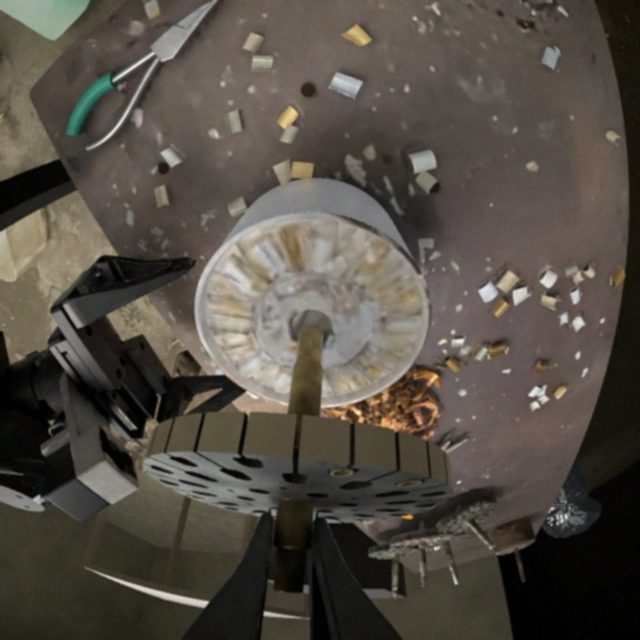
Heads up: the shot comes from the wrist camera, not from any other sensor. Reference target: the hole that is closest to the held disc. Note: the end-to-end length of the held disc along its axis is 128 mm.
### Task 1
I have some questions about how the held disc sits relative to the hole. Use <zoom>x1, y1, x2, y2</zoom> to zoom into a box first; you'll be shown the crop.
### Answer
<zoom>200, 270, 350, 420</zoom>
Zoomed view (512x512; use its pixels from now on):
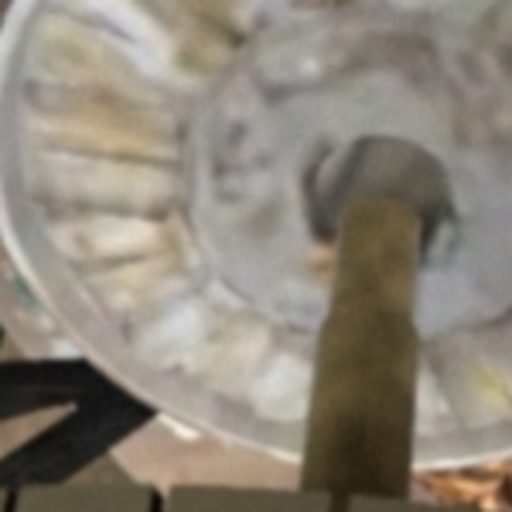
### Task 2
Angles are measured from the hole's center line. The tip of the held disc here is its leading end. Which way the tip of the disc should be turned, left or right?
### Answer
It should be turned to the left.
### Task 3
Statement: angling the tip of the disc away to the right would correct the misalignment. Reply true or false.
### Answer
false
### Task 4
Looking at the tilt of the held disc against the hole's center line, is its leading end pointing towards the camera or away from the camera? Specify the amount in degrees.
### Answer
Towards, 13°
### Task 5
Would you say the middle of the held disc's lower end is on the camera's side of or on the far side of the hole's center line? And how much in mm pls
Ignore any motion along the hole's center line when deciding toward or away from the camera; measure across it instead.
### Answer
Far side, 3 mm
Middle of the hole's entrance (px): (381, 202)
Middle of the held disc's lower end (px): (379, 223)
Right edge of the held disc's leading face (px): (420, 226)
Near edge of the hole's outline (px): (385, 136)
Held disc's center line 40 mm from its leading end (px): (359, 442)
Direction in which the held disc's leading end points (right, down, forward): [0.06, -0.74, 0.67]
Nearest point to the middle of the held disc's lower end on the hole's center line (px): (381, 210)
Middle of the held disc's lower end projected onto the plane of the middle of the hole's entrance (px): (380, 215)
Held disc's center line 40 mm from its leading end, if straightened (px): (369, 406)
